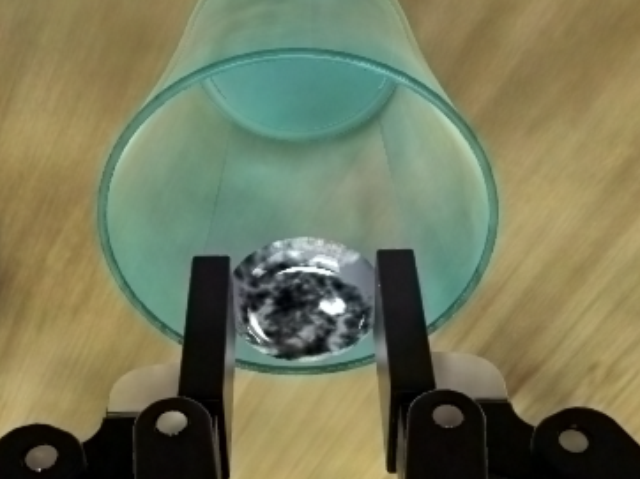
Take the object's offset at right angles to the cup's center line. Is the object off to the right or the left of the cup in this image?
The right
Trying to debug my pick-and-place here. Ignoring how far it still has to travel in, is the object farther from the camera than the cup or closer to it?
Farther
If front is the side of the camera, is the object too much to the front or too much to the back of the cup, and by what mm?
Too much to the back, 10.8 mm.
